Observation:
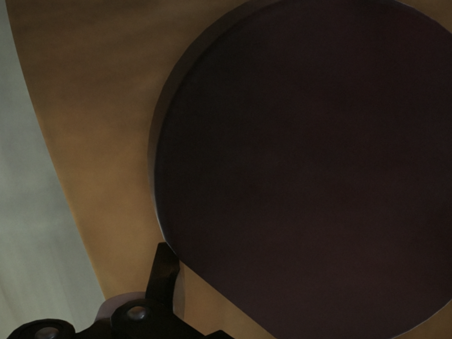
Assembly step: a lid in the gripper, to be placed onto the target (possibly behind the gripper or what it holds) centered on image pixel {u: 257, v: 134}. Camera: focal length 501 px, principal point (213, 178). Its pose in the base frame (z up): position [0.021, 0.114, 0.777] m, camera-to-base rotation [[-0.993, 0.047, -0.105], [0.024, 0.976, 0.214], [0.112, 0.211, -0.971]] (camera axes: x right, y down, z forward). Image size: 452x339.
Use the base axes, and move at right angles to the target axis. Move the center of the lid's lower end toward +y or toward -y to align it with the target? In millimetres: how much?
-y, 7 mm

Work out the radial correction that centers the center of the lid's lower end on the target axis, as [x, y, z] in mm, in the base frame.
[9.0, -6.7, 0.0]

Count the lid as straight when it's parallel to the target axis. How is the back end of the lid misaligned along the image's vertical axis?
Tilted down

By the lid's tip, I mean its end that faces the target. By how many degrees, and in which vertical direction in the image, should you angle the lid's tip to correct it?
5.4° down

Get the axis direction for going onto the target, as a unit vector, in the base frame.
[0.00, 0.00, -1.00]

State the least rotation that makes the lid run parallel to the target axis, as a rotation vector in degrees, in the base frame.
[5, -5, 0]

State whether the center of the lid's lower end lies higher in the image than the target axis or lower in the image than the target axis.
lower

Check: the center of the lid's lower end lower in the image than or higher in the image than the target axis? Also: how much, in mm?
lower, 7 mm

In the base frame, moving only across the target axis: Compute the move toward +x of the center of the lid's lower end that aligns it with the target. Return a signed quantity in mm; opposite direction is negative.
9

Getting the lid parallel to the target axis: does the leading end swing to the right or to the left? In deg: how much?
left, 4.7°

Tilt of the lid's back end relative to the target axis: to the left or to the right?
left

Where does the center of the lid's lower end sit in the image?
(309, 170)

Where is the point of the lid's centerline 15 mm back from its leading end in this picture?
(321, 186)

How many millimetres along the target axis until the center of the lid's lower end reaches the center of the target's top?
Hard to tell from nearly end-on: about 23 to 42 mm. A look from the side would help.

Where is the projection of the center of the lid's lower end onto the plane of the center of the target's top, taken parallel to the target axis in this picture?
(282, 151)
